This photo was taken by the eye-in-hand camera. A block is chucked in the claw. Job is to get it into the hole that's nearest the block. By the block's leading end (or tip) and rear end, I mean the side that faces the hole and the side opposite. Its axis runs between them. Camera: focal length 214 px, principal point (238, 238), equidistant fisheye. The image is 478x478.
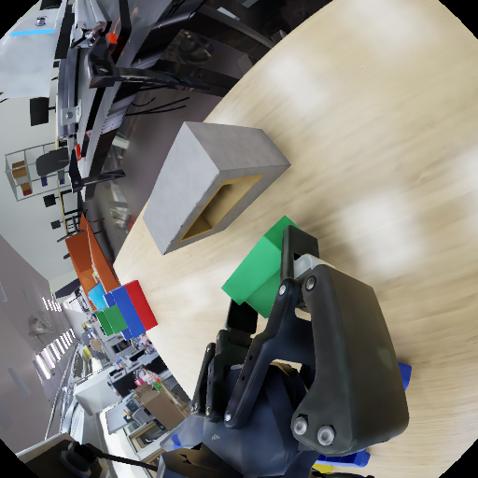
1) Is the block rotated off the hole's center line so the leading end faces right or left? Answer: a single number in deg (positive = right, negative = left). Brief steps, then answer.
Leading end at (250, 254)
20 mm back along its center line: (272, 274)
If it were straight, that would be at (266, 279)
The difference has a component of 7.7 px right
At about 1.5 px/mm, that's 7.7 / 1.5 = 5.1 mm
Its rear end leans asin(5.1 / 20) = 15° that way, so its leading end points left
Final answer: -15
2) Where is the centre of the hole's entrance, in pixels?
(216, 211)
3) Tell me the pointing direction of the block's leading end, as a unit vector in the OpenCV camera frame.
[-0.73, -0.66, 0.14]
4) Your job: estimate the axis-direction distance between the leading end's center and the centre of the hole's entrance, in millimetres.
37.0
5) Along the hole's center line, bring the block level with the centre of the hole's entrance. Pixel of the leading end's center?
(221, 209)
